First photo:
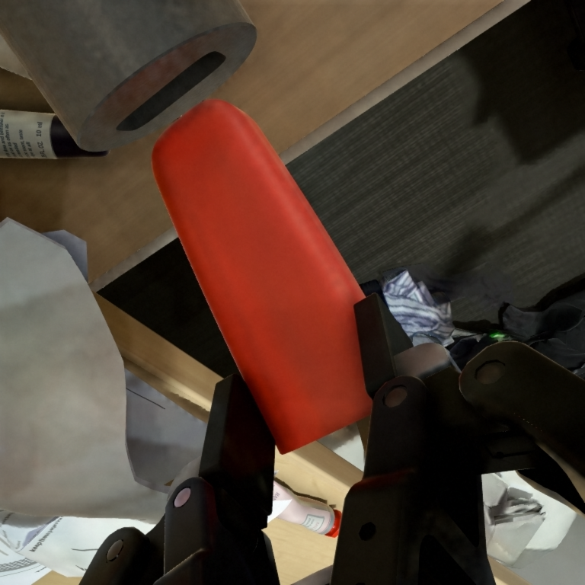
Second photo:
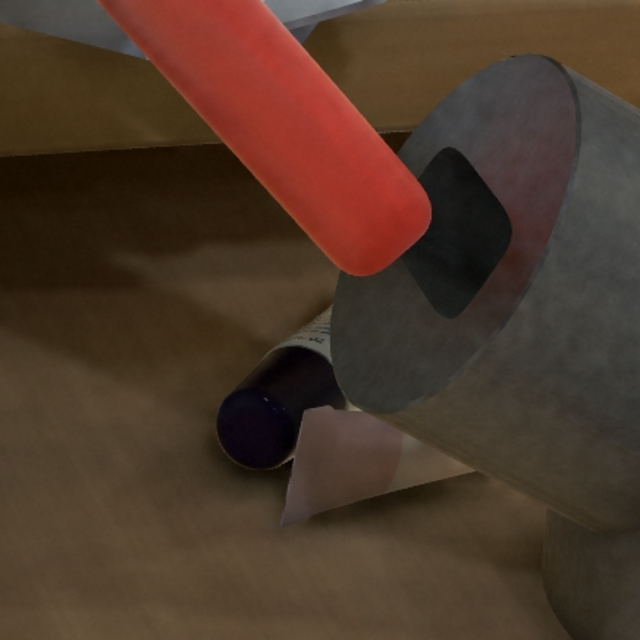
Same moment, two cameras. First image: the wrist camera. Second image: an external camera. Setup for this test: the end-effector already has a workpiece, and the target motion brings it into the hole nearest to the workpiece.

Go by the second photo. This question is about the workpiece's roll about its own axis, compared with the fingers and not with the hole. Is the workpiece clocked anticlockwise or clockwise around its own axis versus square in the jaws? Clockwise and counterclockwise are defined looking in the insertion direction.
anticlockwise
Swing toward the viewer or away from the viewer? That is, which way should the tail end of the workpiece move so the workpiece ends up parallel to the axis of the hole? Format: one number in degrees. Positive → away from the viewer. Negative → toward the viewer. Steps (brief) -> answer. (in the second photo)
If it were straight, the workpiece would be seen about 64° from end-on
It's seen about 61° from end-on
Its tail end leans 64 - 61 = 3° toward the viewer, so its leading end points away from the viewer
So: 3
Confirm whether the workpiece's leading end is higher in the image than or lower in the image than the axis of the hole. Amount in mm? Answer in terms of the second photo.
lower, 5.3 mm
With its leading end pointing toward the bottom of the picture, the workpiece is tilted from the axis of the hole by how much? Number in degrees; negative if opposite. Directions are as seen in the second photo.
17
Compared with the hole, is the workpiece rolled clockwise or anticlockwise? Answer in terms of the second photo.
anticlockwise
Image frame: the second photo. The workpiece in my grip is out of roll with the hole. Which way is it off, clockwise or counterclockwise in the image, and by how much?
Counterclockwise, by 2°.
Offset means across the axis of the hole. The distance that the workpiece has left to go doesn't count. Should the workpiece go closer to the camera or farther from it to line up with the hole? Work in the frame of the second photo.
Closer
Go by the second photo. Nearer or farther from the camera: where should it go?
nearer
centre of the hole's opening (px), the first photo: (171, 93)
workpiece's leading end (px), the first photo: (188, 119)
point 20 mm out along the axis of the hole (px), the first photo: (208, 150)
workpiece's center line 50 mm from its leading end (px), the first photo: (259, 254)
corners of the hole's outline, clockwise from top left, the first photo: (108, 130), (211, 48), (230, 58), (138, 130)
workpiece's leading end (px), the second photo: (388, 234)
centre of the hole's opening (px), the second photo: (449, 230)
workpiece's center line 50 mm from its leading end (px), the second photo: (200, 21)
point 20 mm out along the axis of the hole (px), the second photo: (351, 175)
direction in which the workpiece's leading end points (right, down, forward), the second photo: [0.57, 0.64, 0.51]
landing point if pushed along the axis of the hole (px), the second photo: (426, 255)
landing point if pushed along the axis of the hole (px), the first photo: (174, 98)
